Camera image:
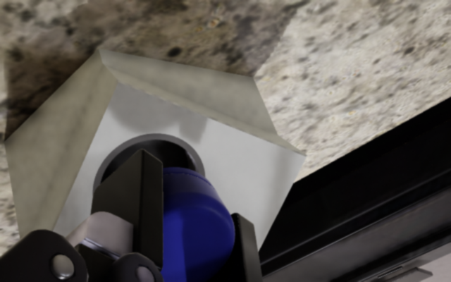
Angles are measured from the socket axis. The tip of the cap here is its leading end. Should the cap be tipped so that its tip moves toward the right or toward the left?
Its tip should move toward the left.

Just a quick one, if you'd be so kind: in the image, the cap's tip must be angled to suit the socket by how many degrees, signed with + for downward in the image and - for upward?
+3°

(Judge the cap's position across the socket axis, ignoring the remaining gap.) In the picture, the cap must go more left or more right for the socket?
More left

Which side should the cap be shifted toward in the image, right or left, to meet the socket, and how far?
Left, 1 mm

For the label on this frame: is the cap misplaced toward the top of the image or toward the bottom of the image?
Bottom

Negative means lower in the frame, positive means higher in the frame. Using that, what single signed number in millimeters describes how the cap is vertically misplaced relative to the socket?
-2 mm

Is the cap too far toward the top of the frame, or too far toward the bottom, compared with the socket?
Too far toward the bottom
